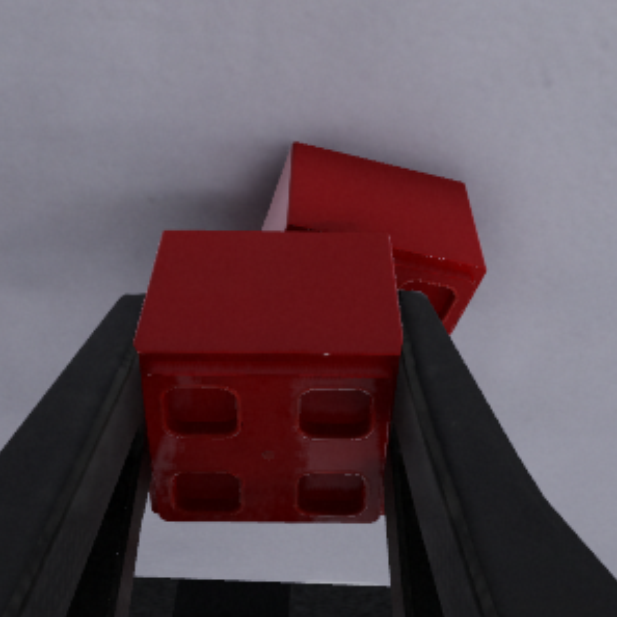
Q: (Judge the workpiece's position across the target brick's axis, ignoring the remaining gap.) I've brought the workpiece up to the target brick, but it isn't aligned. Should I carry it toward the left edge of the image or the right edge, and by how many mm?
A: The right edge, 12 mm
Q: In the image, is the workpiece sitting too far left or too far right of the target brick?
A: Left
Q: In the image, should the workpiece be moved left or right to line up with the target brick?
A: Right
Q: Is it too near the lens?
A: Yes
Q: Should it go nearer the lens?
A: No
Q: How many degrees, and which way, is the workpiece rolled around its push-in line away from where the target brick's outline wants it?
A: 15.3° counterclockwise.
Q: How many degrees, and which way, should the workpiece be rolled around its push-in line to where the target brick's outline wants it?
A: 15.3° clockwise.
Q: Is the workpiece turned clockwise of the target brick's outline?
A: No.
